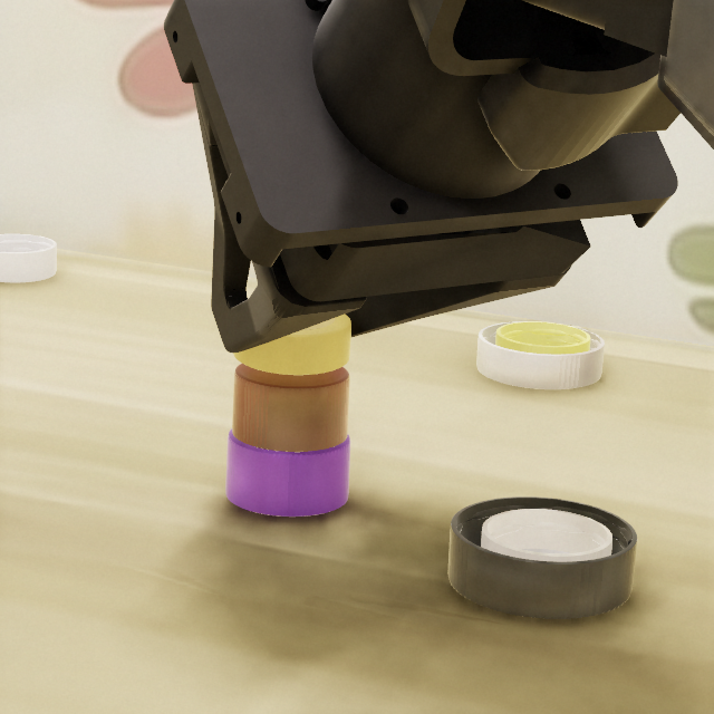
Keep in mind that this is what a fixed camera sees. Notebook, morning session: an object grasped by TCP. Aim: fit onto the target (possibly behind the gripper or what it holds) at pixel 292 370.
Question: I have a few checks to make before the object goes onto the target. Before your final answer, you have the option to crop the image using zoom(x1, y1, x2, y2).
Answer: zoom(130, 260, 340, 470)
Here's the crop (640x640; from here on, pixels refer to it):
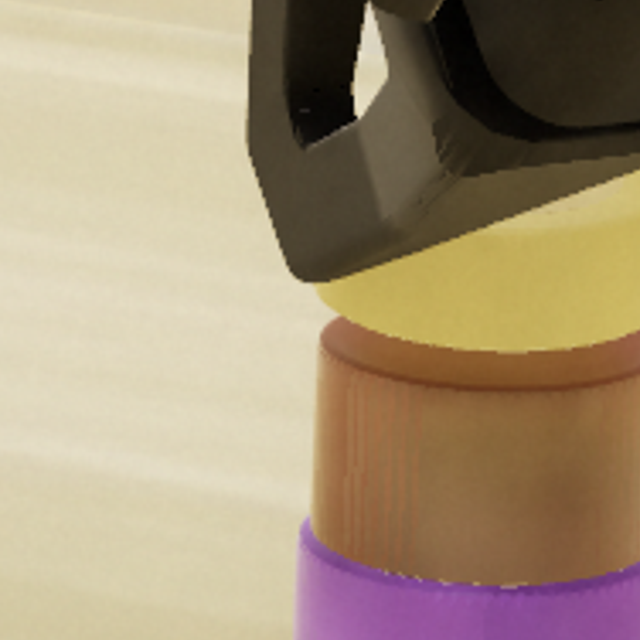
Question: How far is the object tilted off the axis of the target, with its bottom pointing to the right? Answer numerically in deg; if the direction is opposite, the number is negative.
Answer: -1
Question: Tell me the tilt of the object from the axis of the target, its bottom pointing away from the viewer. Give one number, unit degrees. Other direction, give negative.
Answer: 4
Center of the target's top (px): (493, 337)
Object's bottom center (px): (491, 290)
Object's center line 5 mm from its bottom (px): (493, 233)
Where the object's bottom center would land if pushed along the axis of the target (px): (489, 339)
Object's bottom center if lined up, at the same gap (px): (495, 287)
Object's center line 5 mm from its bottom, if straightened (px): (493, 232)
